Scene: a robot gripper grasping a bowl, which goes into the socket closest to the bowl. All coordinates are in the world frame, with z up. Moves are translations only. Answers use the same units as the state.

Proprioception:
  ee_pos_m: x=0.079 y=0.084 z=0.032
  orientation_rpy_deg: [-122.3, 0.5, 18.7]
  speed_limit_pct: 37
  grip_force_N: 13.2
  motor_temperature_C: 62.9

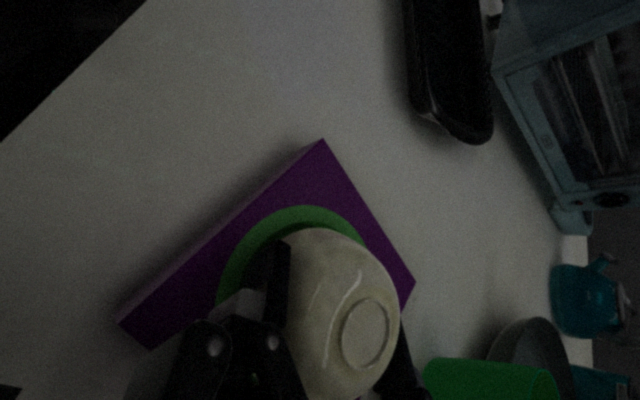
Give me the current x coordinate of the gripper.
0.079

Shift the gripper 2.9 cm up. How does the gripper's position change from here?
x=0.000 y=0.000 z=0.029

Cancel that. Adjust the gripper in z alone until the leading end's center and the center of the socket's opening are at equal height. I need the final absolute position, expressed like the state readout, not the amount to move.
x=0.079 y=0.084 z=0.026
